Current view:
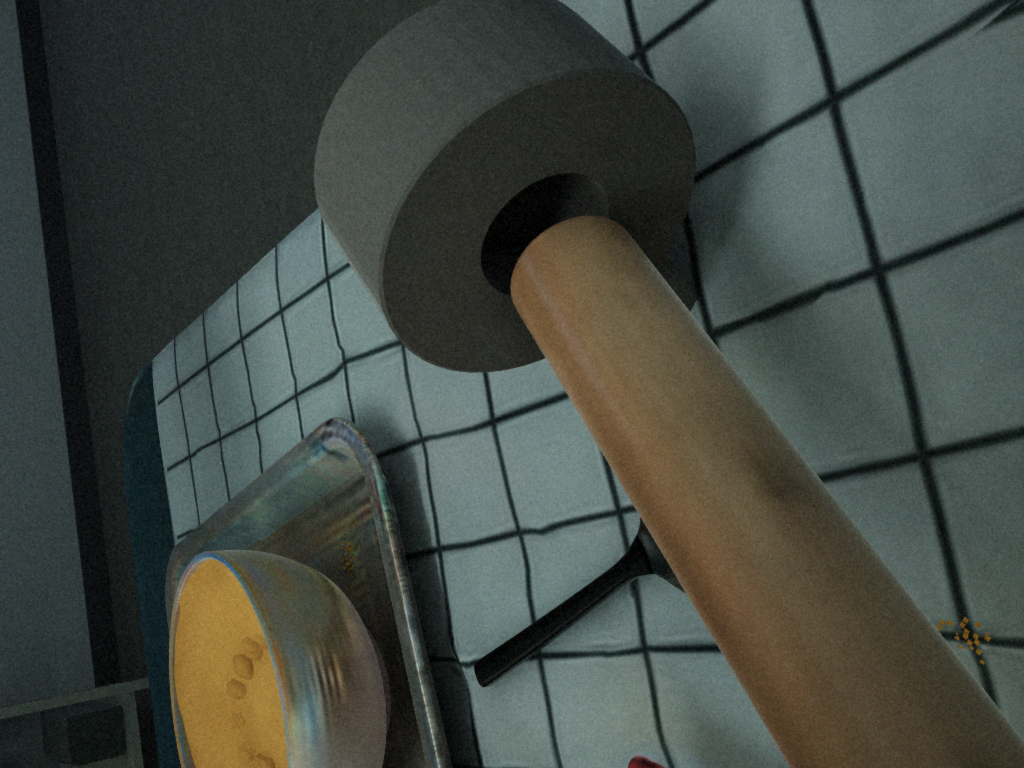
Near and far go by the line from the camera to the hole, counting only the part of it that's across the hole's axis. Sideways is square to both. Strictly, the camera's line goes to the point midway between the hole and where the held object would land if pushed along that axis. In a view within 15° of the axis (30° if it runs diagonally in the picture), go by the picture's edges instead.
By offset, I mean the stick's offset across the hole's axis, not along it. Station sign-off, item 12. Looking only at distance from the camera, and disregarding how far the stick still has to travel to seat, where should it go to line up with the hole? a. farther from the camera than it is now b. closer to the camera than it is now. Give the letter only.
b

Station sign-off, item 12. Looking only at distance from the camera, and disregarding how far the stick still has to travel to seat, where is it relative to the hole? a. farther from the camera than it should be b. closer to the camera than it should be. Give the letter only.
a

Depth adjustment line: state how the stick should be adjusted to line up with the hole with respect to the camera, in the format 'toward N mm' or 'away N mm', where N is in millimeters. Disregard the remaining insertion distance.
toward 4 mm

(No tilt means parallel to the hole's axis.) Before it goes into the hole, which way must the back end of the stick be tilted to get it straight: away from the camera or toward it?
The back end must be tilted 6.3° away from the camera.

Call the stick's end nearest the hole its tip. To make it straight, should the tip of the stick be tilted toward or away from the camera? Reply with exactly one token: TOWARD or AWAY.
TOWARD

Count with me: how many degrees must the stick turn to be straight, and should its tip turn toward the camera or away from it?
6.3 degrees, toward the camera.

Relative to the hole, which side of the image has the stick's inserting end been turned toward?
Right

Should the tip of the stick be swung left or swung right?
It should be swung left.
